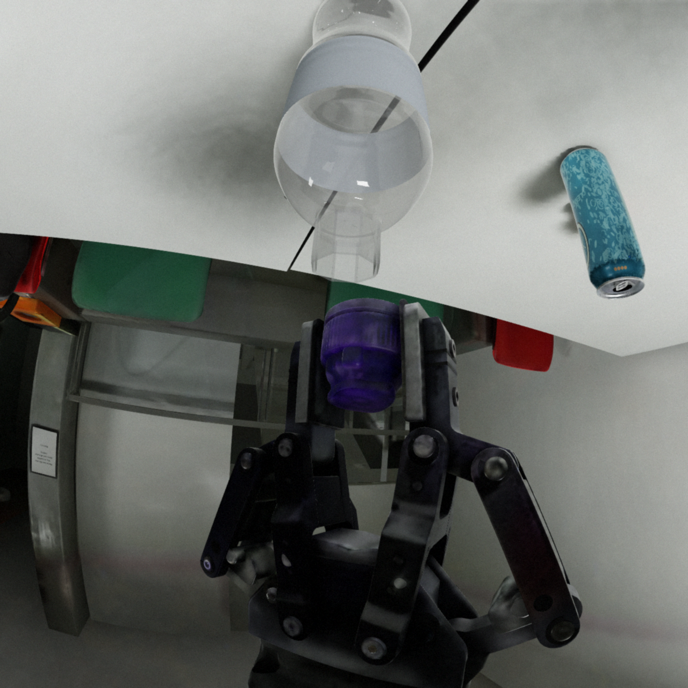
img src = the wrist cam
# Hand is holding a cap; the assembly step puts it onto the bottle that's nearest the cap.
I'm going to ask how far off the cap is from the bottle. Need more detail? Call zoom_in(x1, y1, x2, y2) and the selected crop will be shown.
zoom_in(280, 240, 500, 460)
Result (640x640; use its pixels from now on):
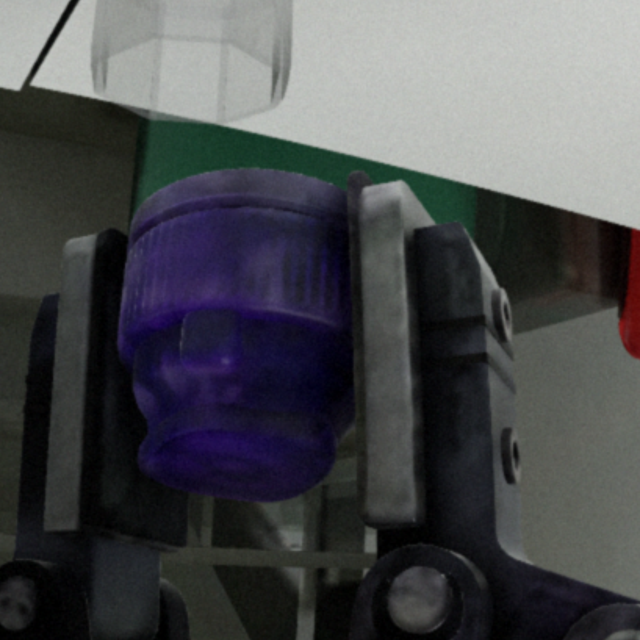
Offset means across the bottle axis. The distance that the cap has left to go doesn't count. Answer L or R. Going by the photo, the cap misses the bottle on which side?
R
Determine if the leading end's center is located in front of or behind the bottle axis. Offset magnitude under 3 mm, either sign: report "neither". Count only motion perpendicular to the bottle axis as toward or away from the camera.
neither
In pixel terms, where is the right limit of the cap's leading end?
[395, 258]
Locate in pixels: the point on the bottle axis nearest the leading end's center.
[176, 243]
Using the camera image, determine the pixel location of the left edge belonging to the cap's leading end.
[129, 233]
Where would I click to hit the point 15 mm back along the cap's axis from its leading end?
[253, 358]
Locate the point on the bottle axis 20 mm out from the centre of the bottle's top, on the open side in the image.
[177, 230]
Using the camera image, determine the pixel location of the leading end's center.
[262, 245]
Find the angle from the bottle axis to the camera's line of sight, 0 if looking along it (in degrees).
64
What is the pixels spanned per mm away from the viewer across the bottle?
3.4
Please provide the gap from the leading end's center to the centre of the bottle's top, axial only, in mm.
22
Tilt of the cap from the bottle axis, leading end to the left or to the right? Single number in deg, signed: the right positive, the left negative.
3
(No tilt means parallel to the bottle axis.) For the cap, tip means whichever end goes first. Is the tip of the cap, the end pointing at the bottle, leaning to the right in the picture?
Yes
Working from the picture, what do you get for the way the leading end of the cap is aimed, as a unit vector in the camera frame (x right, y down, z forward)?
[0.11, -0.88, 0.46]
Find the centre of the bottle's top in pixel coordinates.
[187, 83]
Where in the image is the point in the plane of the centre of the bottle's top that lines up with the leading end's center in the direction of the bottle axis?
[268, 85]
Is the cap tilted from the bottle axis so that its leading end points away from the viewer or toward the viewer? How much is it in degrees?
15° away
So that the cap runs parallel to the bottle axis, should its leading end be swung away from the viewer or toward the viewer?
Toward
